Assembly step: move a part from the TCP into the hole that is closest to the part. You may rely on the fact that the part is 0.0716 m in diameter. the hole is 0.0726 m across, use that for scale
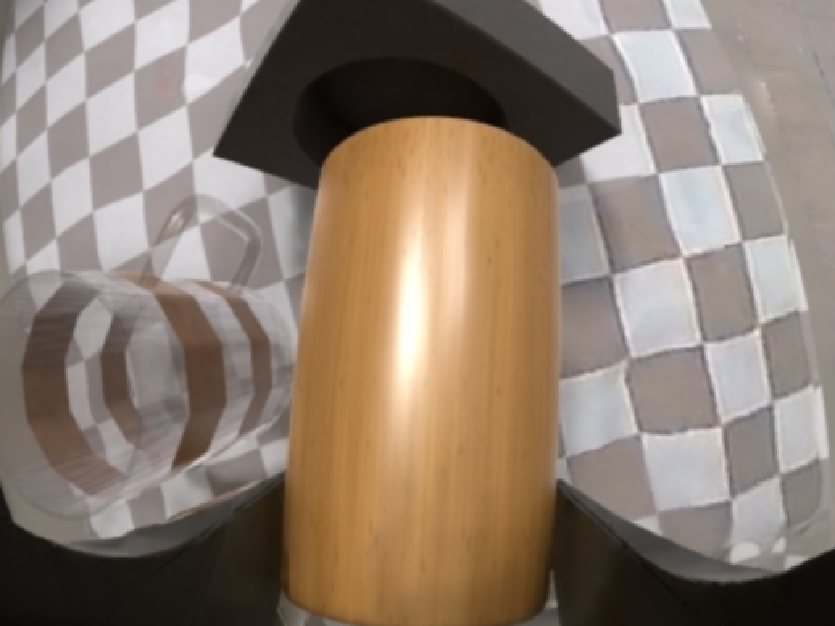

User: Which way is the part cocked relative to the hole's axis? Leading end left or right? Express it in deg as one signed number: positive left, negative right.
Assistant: 2
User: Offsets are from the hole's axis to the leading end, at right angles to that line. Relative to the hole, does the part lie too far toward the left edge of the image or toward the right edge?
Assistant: It lies too far toward the right edge.
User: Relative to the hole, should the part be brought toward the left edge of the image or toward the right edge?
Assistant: It should be brought toward the left edge.
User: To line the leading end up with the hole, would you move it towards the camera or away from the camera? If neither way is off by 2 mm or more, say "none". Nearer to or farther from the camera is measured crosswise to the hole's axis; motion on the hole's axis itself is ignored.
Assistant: Away
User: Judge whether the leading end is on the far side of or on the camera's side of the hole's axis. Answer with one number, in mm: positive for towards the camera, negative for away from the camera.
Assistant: 6
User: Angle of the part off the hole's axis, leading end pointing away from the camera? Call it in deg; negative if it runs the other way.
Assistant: -4
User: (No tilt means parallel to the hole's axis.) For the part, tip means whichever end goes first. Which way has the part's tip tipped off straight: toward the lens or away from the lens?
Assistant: Toward the lens, by 4°.
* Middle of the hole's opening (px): (399, 135)
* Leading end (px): (439, 185)
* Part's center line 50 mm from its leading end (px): (429, 341)
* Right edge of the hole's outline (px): (507, 150)
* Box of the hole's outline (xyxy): [292, 57, 510, 194]
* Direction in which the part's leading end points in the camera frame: [0.06, -0.99, 0.11]
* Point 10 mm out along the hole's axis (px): (396, 158)
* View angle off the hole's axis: 50 degrees
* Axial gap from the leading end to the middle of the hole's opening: 23 mm
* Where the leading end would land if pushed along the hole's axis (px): (444, 130)
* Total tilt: 4 degrees
